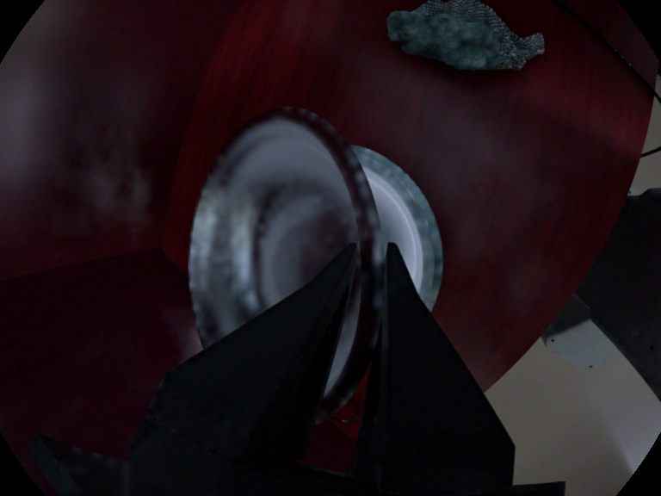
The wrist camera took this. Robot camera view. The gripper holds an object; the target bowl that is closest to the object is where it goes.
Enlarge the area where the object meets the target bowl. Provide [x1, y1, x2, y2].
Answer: [90, 40, 470, 420]
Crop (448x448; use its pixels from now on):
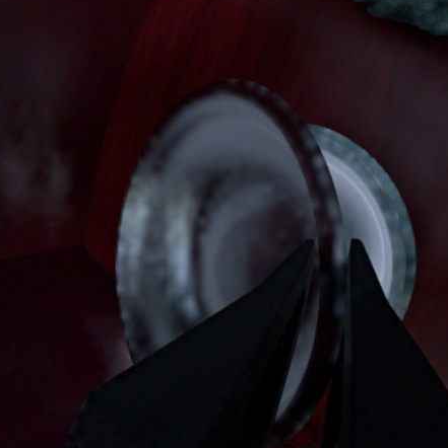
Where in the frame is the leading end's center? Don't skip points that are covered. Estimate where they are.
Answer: (247, 268)
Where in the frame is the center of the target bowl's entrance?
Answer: (269, 260)
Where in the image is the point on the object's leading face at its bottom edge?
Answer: (266, 359)
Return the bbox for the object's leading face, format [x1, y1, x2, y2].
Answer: [197, 176, 325, 359]
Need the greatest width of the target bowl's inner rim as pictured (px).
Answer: 232 px
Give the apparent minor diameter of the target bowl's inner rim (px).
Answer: 204 px
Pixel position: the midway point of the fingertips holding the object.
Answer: (331, 252)
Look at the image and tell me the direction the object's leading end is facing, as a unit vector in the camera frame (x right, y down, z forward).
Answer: [0.66, 0.03, 0.75]
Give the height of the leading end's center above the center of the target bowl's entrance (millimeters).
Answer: 38.0 mm
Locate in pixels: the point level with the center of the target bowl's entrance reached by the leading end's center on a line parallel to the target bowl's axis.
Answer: (279, 256)
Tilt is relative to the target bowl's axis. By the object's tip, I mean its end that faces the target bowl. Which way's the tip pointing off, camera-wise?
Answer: Toward the camera.
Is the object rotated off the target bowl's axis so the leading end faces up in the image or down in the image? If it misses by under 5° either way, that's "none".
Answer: down
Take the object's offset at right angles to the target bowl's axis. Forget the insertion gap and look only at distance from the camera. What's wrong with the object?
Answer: Too close to the camera.
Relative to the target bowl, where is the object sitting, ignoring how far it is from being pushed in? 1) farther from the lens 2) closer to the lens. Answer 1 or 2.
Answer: 2
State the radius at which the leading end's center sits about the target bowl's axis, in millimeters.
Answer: 8.0 mm
